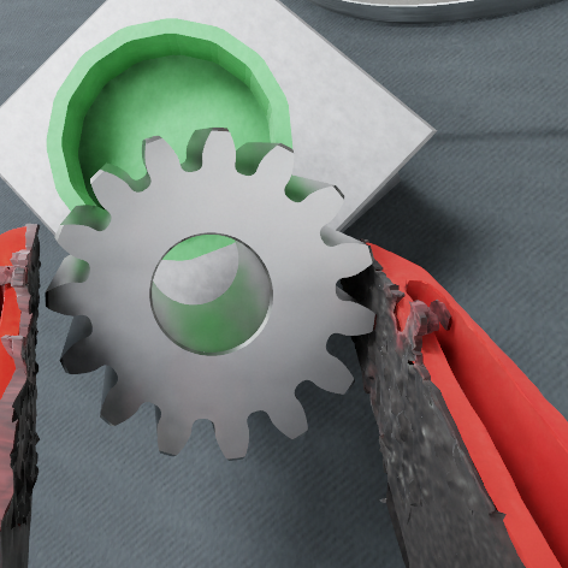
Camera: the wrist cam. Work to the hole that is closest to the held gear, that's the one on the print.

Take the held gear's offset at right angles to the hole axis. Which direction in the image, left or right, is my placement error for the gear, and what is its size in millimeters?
Right, 6.3 mm

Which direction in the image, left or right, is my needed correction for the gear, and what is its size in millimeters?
Left, 6.3 mm

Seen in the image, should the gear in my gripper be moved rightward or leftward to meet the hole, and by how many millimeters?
Leftward, 6.3 mm

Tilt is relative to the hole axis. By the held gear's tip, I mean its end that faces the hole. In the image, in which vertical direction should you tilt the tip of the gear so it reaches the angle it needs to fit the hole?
Down

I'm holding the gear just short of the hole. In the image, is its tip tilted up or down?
Up

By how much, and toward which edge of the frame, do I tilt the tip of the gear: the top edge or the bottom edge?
10° toward the bottom edge

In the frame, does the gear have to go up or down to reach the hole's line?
It has to go up in the frame.

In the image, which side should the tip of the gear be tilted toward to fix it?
Right
